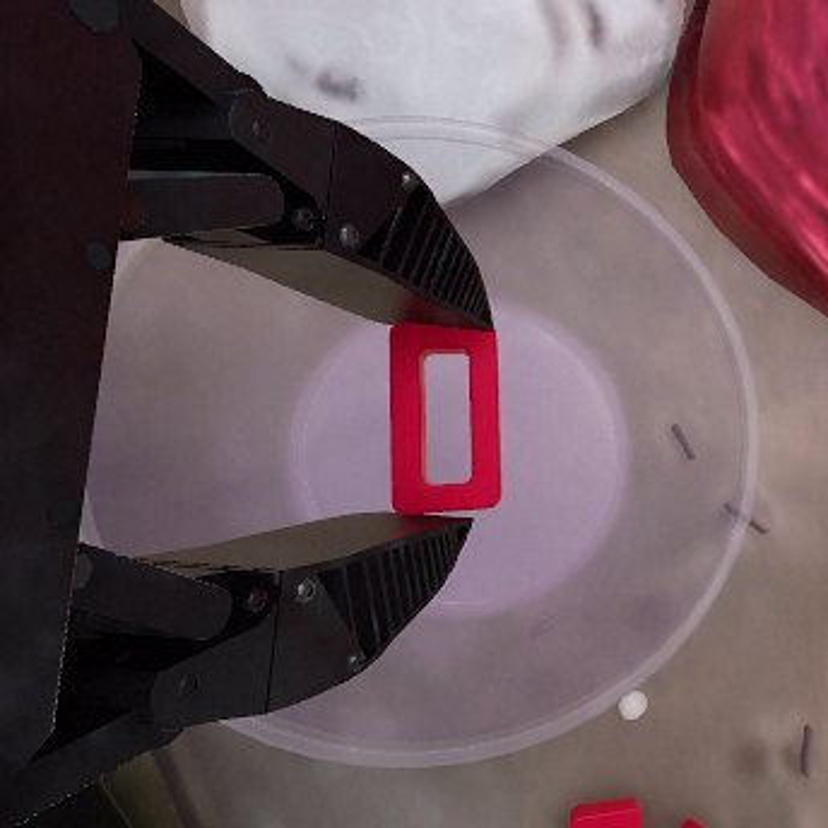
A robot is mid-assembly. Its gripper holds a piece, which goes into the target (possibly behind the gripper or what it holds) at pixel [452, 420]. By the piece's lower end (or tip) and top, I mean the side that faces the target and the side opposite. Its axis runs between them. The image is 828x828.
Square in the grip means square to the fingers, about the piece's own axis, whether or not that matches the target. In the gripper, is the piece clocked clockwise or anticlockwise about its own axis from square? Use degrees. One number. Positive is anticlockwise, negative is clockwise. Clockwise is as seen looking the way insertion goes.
7
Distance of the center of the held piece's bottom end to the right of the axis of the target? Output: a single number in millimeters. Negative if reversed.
-0.4
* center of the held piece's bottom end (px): [449, 418]
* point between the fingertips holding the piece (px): [438, 421]
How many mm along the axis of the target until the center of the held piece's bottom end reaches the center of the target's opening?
Unclear when looking along the axis: about 0 to 6 mm. A look from the side would settle it.
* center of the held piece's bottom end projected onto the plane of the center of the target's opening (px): [450, 419]
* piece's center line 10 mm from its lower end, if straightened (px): [443, 413]
